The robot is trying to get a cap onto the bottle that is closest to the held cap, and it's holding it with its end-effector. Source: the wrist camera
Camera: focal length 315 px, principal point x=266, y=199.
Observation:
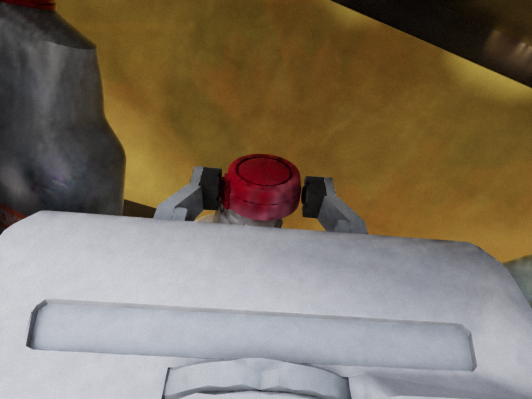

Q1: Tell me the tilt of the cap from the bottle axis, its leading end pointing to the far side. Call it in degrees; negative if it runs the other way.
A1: 6.9
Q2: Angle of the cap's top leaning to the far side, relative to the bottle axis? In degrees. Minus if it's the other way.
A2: -6.9
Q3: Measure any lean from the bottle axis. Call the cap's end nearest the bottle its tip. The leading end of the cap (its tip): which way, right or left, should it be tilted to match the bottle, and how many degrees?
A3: Left, 13.6°
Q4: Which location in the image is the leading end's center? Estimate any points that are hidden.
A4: x=259, y=197
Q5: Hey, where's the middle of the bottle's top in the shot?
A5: x=252, y=210
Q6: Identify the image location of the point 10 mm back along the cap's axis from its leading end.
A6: x=261, y=182
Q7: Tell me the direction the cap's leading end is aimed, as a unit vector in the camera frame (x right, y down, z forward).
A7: [-0.08, 0.81, 0.58]
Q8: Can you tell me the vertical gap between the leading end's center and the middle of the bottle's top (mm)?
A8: 9.2 mm
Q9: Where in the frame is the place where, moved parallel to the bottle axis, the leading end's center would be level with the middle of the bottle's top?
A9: x=255, y=209
